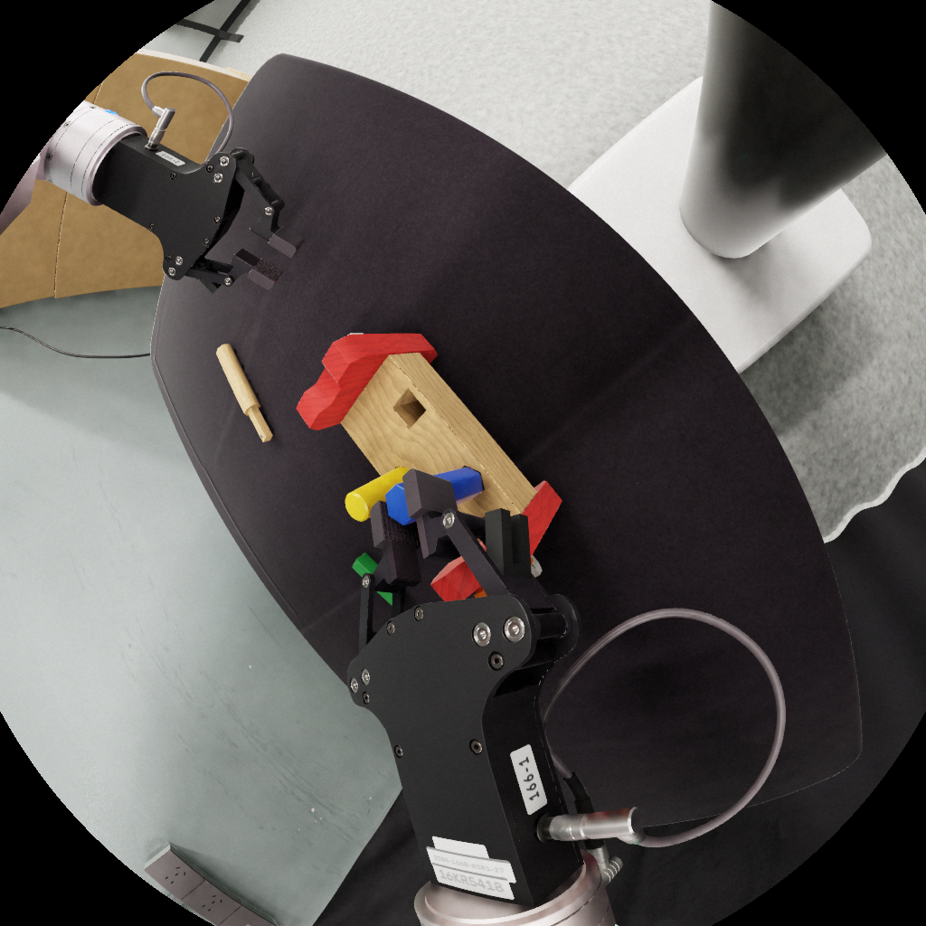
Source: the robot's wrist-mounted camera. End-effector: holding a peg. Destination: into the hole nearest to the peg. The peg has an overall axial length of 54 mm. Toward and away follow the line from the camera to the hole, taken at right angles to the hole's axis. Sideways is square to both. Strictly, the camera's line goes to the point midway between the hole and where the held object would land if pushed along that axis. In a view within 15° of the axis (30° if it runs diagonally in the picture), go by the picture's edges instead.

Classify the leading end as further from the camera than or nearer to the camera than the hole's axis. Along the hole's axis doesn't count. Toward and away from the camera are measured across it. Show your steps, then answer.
Leading end at (469, 483), hole at (469, 482)
Gap along the axis ≈ 2.2 mm
Pushed straight in, it lands at (471, 481)
Its miss has a component of 2.3 px nearer to the camera
Scale that way ≈ 1.64 px/mm
Offset = 2.3 / 1.64 = 1.4 mm
=> Nearer
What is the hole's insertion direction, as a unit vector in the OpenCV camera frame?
[0.45, -0.29, 0.84]
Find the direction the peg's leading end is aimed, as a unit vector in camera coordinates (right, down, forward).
[0.52, -0.11, 0.85]
